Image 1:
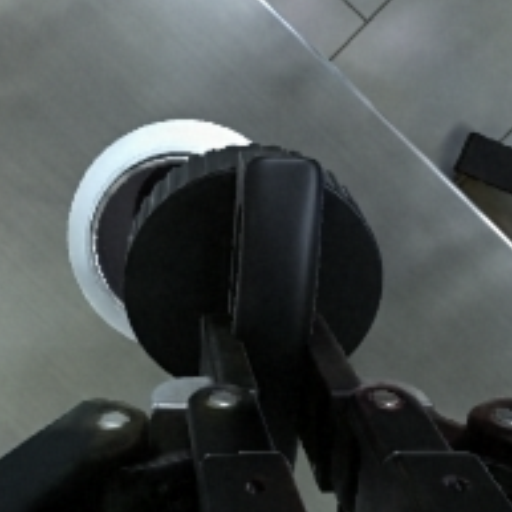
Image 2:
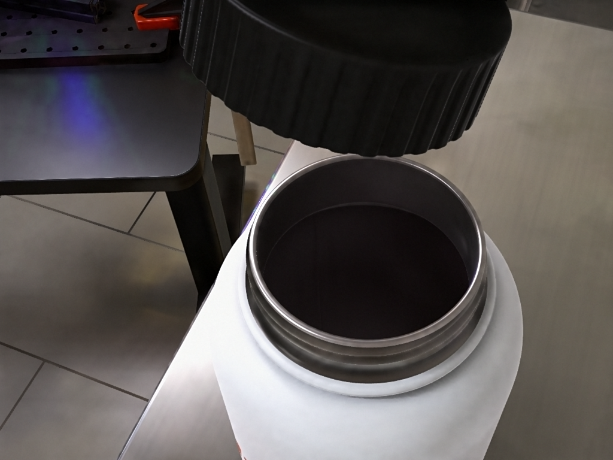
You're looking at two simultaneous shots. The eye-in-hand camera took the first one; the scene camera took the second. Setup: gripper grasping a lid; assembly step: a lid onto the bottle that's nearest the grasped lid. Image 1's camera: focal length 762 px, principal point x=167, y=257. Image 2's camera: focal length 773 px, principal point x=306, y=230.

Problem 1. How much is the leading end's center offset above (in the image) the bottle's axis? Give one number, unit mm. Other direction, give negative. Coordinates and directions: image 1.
-1.1

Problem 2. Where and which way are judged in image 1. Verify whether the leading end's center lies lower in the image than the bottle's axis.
Yes

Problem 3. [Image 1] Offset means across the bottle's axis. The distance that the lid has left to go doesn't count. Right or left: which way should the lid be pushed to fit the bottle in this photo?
It should be pushed to the left.

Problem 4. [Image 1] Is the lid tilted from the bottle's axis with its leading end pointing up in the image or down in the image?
Up

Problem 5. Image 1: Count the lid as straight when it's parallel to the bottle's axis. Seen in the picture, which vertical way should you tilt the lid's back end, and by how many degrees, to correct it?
Up, 18°

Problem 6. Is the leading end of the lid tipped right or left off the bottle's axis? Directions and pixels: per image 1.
Left

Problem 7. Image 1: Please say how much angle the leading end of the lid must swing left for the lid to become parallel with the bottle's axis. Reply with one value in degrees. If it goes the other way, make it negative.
-3
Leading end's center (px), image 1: x=246, y=259
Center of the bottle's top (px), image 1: x=176, y=244
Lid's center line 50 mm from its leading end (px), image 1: x=264, y=349
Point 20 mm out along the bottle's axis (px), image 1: x=172, y=249
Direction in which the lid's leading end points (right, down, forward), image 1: [0.02, -0.40, 0.91]
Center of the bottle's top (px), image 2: x=366, y=239
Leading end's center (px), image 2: x=332, y=59
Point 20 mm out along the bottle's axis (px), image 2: x=368, y=189
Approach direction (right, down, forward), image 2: [0.04, 0.59, 0.81]
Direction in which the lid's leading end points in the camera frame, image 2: [-0.23, 0.70, 0.67]
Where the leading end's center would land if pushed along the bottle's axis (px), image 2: x=334, y=175
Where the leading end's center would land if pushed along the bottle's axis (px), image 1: x=242, y=248

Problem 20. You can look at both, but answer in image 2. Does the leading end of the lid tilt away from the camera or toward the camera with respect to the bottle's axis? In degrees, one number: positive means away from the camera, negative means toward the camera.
-11
